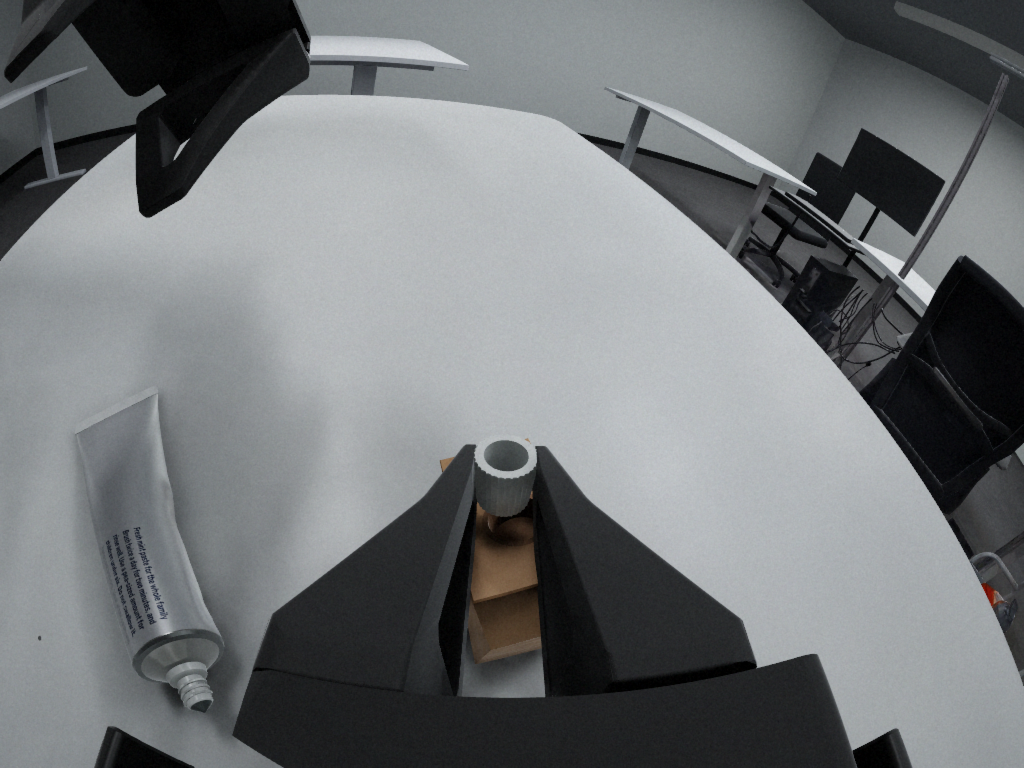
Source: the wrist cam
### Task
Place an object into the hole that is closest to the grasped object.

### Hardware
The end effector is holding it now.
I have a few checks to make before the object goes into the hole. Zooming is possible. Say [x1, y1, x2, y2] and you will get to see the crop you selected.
[450, 420, 580, 550]
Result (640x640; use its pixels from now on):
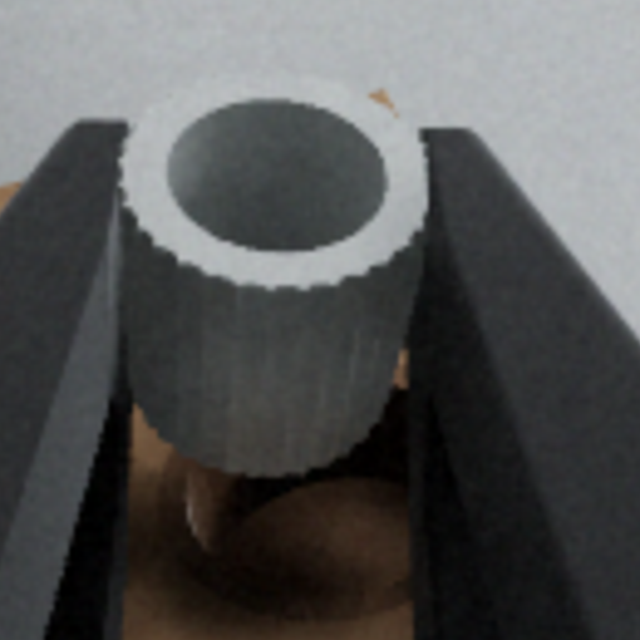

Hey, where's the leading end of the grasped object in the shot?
(258, 384)

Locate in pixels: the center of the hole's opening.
(329, 483)

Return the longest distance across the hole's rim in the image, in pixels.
290 px

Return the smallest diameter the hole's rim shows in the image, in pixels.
219 px

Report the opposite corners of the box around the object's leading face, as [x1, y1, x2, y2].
[126, 288, 388, 486]

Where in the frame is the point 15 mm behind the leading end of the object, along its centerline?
(275, 189)

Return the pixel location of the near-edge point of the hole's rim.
(350, 596)

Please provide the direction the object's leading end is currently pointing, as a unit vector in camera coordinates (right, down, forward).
[-0.07, 0.82, 0.57]

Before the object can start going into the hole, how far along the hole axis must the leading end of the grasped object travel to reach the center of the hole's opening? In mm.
8.5 mm

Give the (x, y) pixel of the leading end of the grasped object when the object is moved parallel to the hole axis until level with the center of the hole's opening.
(275, 481)

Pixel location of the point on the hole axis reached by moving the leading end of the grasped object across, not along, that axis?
(314, 385)

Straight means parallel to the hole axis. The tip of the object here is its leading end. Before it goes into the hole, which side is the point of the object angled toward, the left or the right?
It's angled toward the left.

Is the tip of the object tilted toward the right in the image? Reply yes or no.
no

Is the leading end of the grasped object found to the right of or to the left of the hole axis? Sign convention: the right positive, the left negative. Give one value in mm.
-3.0

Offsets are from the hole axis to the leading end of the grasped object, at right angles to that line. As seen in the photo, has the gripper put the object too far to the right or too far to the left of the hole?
It has put it too far to the left.
